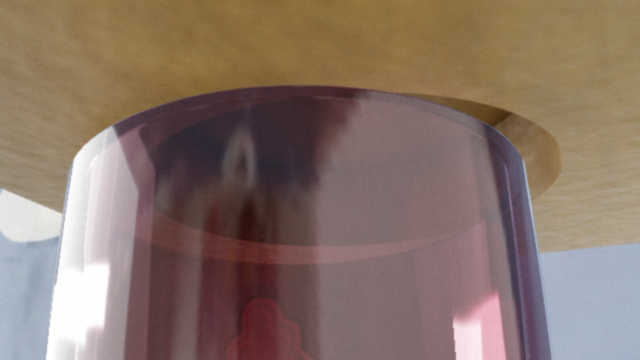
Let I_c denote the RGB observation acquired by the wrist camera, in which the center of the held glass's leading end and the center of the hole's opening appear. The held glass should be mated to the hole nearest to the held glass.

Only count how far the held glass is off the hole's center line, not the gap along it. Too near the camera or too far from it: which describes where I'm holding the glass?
Too near the camera.
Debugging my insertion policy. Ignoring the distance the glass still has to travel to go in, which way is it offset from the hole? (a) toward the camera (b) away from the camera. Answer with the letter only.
a
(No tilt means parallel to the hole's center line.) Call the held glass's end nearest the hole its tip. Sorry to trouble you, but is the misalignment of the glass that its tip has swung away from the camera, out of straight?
Yes
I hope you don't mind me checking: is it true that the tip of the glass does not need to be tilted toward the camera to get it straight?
No
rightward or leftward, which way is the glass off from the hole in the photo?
leftward
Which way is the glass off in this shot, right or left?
It's off to the left.
